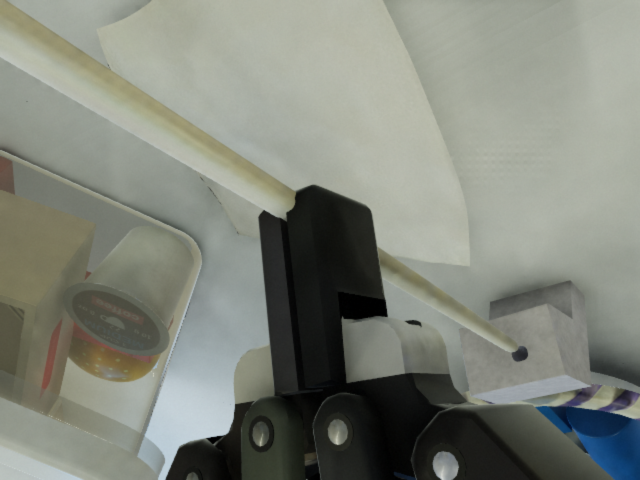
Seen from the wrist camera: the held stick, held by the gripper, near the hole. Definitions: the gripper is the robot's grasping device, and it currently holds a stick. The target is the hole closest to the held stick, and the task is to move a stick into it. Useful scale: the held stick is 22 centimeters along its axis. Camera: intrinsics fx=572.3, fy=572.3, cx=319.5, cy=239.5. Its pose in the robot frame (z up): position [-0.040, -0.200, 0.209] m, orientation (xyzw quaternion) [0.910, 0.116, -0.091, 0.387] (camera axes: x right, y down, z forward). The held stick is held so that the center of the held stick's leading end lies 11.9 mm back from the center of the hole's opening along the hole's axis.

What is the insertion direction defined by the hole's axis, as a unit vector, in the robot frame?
[0.66, -0.62, -0.41]

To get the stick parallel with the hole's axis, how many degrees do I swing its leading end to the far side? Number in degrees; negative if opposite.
-1

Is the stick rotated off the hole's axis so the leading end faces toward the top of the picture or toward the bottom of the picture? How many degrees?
down, 3°

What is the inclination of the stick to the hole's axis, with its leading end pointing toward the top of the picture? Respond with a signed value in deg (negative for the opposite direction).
-3

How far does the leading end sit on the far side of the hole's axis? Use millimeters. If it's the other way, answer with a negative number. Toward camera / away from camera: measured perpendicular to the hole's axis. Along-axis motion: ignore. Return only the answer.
-2.8

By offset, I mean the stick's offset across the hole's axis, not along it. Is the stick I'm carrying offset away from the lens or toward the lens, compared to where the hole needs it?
It's offset toward the lens.

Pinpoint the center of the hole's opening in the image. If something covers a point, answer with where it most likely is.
x=519, y=353

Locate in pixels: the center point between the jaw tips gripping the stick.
x=318, y=208

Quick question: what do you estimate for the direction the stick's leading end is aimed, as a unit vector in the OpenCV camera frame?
[0.62, 0.37, 0.70]

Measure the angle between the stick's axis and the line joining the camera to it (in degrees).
25°

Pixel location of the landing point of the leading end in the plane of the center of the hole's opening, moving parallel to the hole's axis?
x=528, y=354

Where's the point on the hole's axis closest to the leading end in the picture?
x=505, y=347
